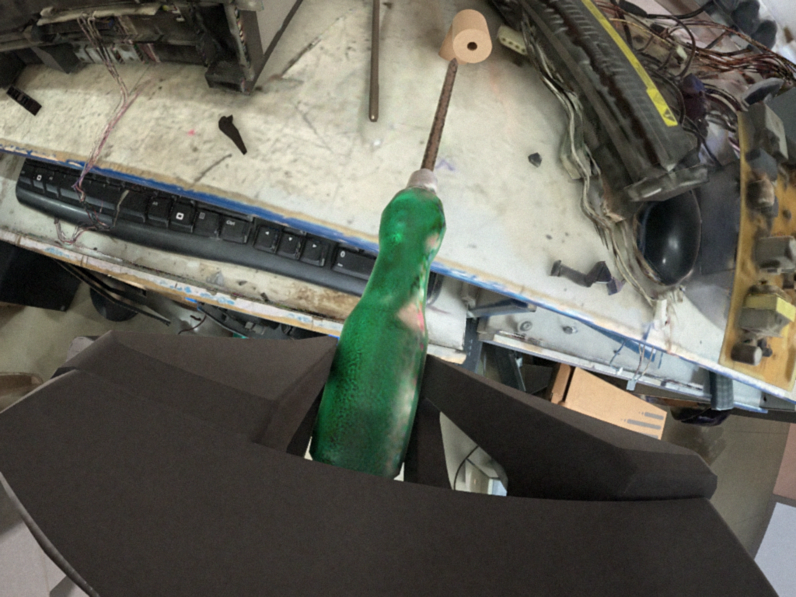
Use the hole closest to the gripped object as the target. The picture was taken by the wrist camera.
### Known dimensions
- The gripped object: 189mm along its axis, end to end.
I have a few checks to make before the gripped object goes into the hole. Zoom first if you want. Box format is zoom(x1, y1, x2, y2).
zoom(410, 10, 510, 110)
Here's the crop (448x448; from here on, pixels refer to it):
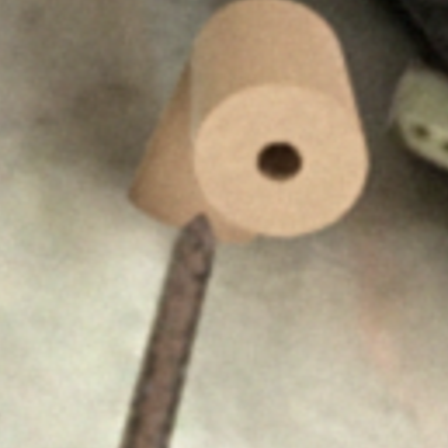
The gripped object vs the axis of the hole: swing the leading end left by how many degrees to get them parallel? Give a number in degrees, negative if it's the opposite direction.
6.2
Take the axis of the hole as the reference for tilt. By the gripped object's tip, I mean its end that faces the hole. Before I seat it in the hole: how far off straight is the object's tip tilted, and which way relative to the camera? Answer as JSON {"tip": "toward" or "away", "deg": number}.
{"tip": "toward", "deg": 4.3}
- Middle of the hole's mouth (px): (279, 161)
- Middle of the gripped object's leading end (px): (201, 218)
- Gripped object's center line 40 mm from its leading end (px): (158, 394)
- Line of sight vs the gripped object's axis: 27.7°
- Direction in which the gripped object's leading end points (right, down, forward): [0.21, -0.89, 0.41]
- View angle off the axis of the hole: 20.5°
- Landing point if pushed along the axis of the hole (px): (201, 162)
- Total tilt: 7.5°
